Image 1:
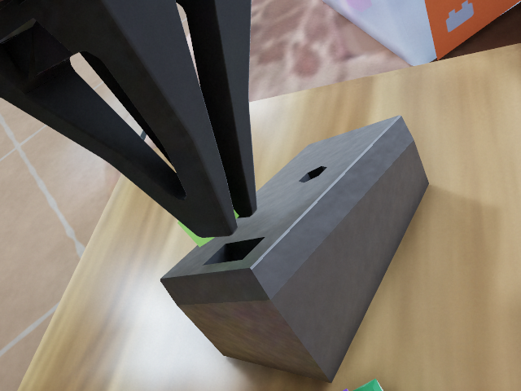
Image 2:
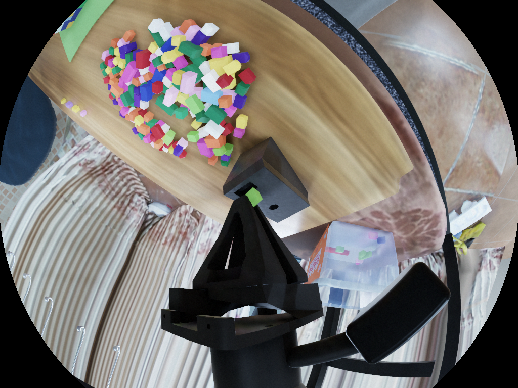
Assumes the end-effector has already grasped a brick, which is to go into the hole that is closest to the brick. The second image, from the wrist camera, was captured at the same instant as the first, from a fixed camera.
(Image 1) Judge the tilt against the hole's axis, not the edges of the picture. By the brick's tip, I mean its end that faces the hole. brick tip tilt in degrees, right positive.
10
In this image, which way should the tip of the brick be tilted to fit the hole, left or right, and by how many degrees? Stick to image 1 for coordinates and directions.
Left, 10 degrees
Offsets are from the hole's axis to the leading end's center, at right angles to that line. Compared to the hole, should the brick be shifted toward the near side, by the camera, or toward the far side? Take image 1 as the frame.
Toward the near side, 2.0 mm.
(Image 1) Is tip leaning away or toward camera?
toward
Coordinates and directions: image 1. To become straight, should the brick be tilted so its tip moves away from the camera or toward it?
It should be tilted so its tip moves away from the camera.
